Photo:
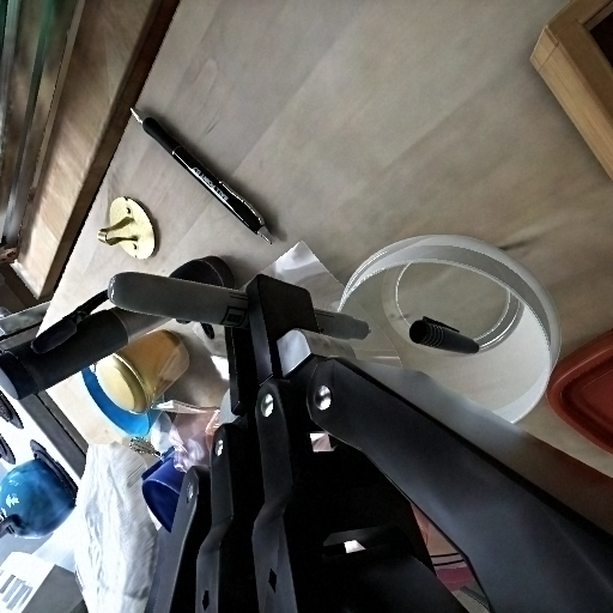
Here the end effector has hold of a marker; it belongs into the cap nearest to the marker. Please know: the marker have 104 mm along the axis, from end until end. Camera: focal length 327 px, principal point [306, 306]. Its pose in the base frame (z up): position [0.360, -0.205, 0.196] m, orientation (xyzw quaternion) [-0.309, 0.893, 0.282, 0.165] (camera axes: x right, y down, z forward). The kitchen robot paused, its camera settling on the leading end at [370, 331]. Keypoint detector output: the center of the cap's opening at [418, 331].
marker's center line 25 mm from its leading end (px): [332, 325]
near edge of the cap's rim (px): [427, 333]
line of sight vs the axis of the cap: 39.5°
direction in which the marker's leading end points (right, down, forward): [0.74, 0.15, 0.65]
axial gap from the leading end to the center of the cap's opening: 34 mm
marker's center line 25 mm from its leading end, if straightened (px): [326, 320]
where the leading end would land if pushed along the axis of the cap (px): [419, 344]
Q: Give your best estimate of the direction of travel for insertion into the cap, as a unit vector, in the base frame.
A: [-0.71, 0.08, -0.70]
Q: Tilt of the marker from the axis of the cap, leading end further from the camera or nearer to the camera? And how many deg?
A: 9.7° further
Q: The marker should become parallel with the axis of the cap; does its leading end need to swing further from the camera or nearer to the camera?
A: nearer
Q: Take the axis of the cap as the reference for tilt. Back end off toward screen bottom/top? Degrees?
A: Toward screen bottom, 2.9°
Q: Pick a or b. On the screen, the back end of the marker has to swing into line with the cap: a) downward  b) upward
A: b
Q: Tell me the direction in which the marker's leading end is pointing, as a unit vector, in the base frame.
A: [-0.58, 0.16, -0.80]
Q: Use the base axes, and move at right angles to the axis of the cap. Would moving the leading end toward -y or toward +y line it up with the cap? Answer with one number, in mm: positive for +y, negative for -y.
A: -3
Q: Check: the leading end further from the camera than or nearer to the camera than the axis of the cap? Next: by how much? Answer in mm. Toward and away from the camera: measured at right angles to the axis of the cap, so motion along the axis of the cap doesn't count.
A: 3 mm nearer
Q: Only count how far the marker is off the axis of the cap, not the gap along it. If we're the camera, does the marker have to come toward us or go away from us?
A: away from us
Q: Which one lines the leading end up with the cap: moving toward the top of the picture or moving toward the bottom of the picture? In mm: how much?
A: 6 mm up
